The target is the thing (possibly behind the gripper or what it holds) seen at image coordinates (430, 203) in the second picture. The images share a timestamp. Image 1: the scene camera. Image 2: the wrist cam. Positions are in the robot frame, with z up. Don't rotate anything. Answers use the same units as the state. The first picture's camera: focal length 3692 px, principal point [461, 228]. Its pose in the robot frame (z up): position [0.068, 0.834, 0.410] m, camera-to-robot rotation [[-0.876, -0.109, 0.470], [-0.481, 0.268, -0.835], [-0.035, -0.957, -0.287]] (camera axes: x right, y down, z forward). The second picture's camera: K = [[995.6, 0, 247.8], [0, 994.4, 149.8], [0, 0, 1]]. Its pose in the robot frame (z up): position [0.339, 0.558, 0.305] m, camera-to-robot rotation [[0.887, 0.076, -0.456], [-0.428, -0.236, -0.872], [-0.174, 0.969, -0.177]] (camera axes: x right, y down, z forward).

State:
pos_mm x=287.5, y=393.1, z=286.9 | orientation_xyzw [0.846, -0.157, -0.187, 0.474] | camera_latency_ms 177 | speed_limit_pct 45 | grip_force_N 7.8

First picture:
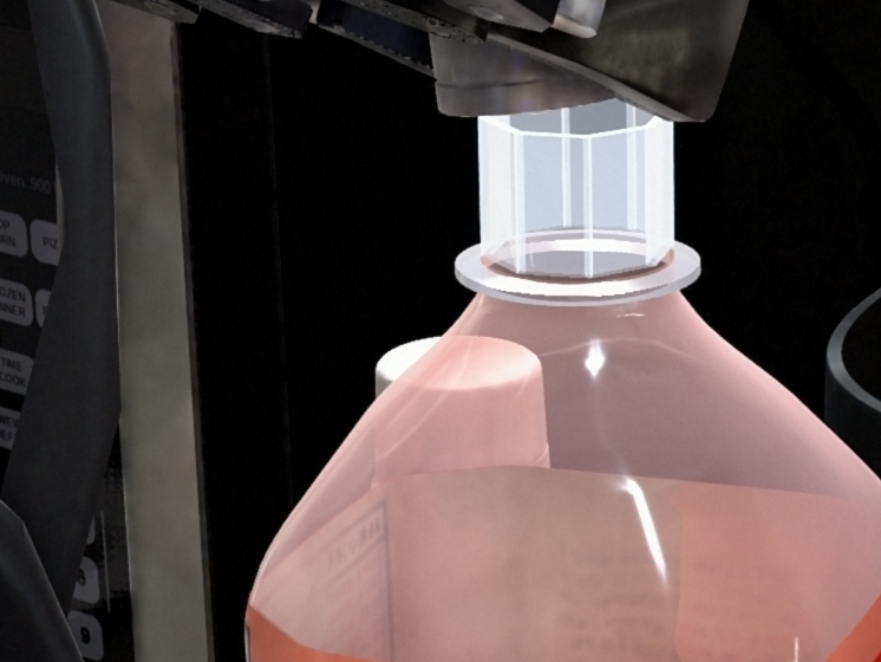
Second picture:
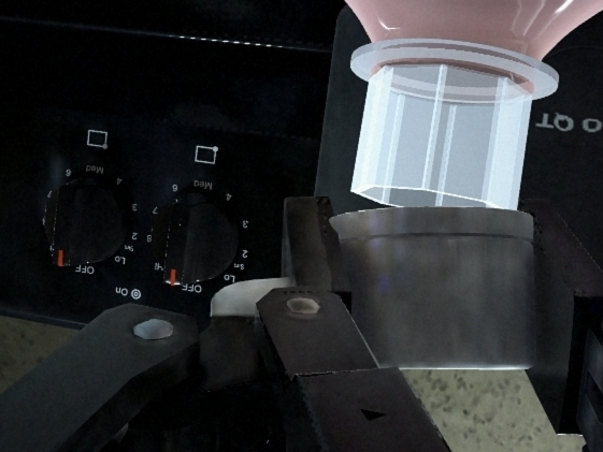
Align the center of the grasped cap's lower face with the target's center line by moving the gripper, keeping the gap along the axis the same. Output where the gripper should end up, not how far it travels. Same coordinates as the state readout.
x=286.4, y=389.2, z=286.9
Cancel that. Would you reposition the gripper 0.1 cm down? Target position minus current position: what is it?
x=0.0, y=0.0, z=-1.0
